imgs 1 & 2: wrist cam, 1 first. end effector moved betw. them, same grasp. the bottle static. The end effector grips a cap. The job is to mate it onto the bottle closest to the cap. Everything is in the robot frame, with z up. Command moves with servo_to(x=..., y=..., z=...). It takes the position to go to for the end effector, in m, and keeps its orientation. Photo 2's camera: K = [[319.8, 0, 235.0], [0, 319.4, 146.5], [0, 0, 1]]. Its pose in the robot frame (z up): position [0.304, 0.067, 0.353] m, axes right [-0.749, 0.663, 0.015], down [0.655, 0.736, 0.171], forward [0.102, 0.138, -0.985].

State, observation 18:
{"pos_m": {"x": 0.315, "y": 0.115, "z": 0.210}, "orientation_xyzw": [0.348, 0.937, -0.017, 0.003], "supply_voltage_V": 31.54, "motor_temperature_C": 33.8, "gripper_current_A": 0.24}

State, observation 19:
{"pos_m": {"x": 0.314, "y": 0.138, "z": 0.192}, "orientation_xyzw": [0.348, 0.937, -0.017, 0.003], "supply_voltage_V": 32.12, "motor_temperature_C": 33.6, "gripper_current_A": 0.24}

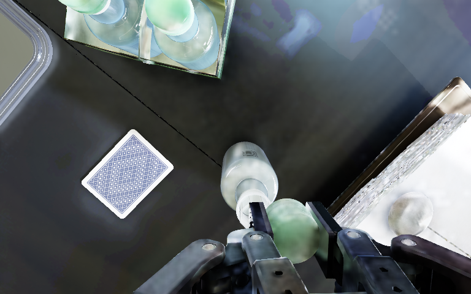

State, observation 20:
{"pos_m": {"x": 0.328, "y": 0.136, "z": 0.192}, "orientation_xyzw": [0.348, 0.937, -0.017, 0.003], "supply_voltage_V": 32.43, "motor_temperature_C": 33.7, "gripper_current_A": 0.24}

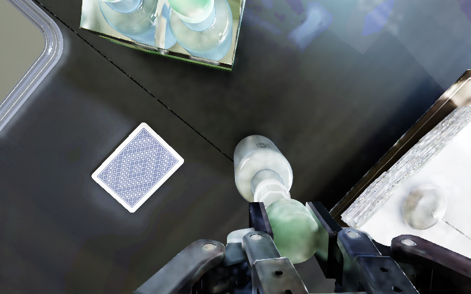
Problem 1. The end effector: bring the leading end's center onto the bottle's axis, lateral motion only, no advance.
servo_to(x=0.332, y=0.139, z=0.192)

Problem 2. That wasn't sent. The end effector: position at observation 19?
{"x": 0.314, "y": 0.138, "z": 0.192}

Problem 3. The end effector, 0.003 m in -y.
servo_to(x=0.328, y=0.133, z=0.192)
